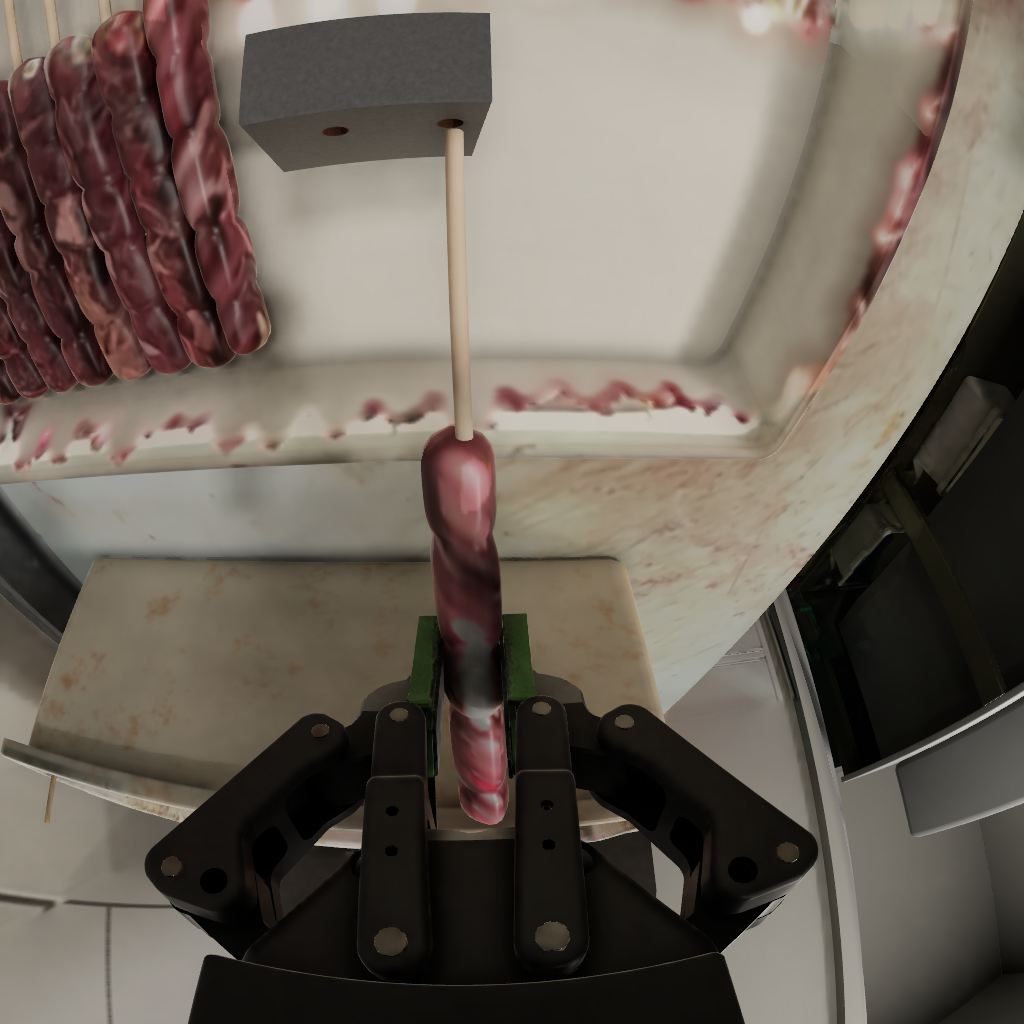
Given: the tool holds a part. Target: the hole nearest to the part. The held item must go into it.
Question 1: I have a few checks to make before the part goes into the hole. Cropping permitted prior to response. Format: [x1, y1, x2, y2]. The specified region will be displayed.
[390, 110, 520, 240]
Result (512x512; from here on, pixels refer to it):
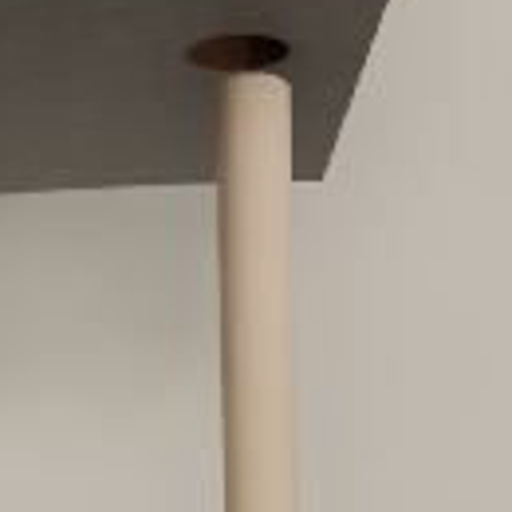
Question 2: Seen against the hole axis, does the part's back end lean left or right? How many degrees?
0°
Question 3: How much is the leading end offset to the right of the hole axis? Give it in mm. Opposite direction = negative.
0.7
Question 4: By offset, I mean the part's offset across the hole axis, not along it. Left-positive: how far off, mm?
-0.7 mm
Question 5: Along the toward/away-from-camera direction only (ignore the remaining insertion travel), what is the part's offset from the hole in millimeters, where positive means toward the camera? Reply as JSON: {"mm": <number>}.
{"mm": -2.1}
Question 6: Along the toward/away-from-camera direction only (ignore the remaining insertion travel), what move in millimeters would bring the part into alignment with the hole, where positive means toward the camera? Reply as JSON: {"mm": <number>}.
{"mm": 2.1}
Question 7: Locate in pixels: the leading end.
(252, 81)
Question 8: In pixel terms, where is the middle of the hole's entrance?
(238, 52)
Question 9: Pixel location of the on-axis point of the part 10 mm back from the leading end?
(254, 238)
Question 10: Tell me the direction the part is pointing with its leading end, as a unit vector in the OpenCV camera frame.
[-0.02, -0.92, -0.38]
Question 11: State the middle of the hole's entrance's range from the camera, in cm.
12.3 cm
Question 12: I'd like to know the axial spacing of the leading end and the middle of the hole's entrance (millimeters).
1.1
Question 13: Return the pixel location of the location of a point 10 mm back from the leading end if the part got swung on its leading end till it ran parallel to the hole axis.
(256, 237)
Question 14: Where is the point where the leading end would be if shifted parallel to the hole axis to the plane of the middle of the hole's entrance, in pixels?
(252, 64)
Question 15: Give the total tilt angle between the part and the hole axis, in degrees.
1
